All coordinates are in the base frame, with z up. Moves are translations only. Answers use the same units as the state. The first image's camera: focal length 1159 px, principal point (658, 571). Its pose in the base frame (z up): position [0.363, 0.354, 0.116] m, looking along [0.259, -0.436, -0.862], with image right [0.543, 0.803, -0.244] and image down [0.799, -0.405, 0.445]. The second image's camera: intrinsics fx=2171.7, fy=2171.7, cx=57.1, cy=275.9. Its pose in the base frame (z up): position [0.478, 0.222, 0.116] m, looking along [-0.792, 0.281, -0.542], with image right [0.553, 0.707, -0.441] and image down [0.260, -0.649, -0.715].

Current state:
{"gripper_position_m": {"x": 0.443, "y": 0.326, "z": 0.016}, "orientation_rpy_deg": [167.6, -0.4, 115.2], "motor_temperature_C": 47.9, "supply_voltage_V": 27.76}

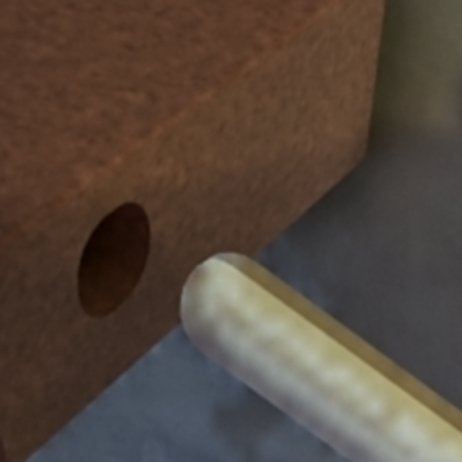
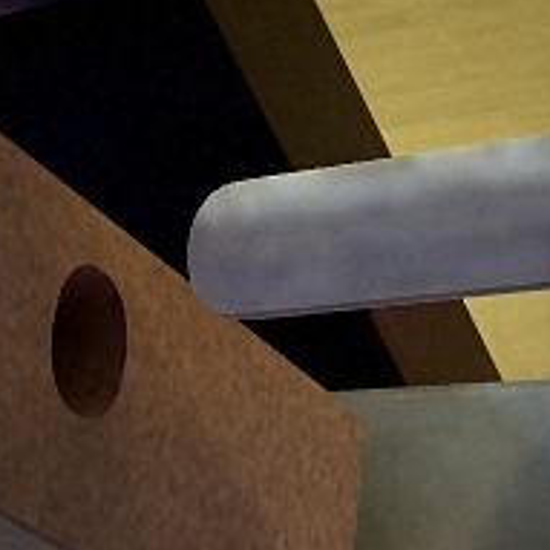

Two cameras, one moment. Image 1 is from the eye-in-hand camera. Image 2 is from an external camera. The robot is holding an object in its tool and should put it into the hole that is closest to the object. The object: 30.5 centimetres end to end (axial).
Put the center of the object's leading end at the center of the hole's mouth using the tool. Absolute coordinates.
{"x": 0.436, "y": 0.317, "z": 0.012}

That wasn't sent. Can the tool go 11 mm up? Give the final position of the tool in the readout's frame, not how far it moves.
{"x": 0.443, "y": 0.326, "z": 0.027}
